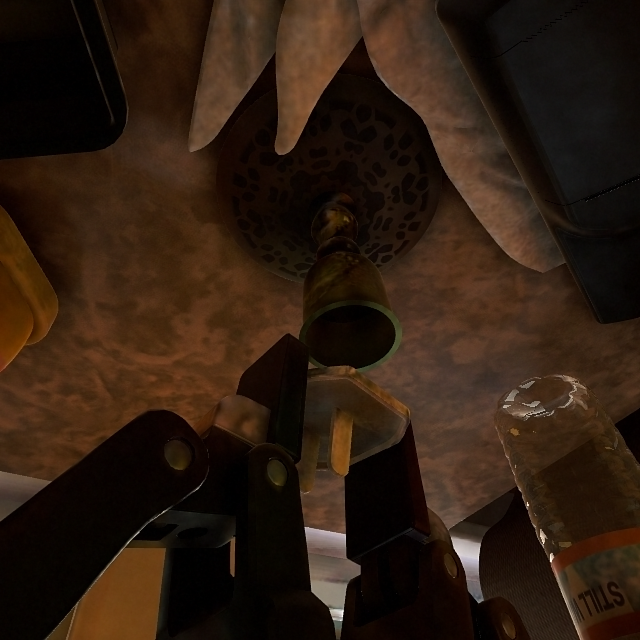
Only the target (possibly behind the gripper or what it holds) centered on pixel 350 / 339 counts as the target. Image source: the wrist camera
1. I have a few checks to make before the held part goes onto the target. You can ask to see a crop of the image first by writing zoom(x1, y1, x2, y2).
zoom(160, 250, 450, 540)
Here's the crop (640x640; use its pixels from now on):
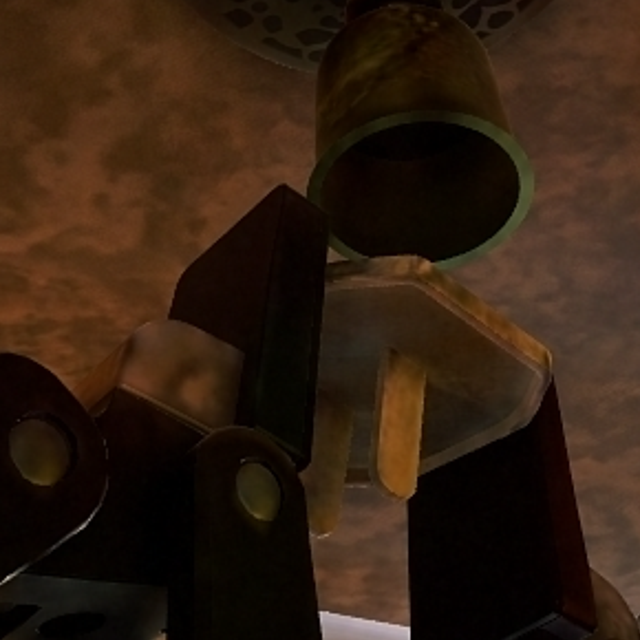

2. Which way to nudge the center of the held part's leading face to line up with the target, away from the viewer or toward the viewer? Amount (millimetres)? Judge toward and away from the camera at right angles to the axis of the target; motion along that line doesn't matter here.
9.9 mm toward

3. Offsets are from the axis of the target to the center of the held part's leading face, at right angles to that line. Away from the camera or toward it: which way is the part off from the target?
away

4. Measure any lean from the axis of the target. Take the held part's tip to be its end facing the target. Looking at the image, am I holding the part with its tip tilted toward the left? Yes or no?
No

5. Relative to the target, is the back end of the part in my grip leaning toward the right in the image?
No

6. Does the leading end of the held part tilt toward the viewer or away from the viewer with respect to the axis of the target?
away

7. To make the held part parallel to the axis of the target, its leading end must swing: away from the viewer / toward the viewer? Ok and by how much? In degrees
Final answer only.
2 degrees toward
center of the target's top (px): (419, 198)
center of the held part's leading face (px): (368, 371)
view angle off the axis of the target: 45 degrees
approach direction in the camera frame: [-0.05, -0.67, 0.74]
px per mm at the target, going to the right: 7.8
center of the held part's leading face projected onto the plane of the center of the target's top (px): (359, 256)
